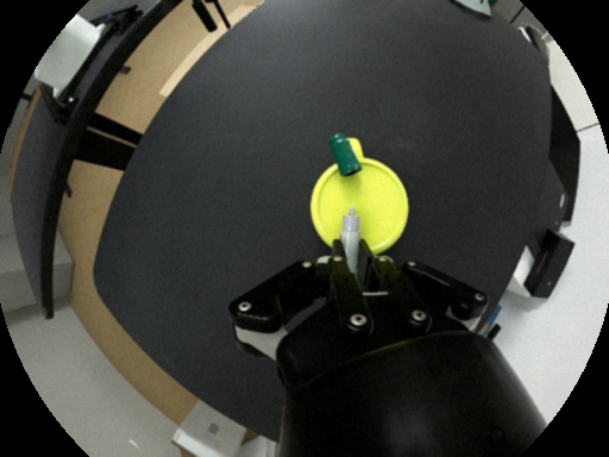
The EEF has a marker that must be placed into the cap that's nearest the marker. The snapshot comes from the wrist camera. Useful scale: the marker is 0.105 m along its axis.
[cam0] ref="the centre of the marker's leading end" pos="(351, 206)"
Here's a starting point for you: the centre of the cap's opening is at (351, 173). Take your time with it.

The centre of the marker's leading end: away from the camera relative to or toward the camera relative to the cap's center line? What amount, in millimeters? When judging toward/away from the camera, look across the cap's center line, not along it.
Unclear from this view: probably between 19.0 mm toward and 4.0 mm away. A closer look or another angle would help.
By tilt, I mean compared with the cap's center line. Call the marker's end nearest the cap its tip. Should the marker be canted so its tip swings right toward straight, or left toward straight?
Left
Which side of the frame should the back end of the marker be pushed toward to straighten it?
Right
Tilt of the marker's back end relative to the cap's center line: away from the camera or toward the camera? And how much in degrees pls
away, 2.0°
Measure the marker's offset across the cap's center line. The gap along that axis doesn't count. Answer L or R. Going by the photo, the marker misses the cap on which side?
L
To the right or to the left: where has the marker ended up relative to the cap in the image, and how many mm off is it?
To the left, 9.2 mm
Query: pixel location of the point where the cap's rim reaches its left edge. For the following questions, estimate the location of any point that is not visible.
(343, 176)
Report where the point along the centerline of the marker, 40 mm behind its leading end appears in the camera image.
(349, 257)
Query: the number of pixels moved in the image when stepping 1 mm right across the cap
1.2
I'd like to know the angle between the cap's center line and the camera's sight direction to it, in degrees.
80.2°
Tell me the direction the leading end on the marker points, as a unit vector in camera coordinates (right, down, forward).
[0.03, -0.99, -0.13]
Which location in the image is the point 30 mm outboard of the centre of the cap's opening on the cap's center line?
(365, 208)
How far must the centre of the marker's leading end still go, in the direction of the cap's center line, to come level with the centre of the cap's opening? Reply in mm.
24.6 mm
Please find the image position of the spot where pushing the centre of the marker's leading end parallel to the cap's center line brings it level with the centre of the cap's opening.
(340, 176)
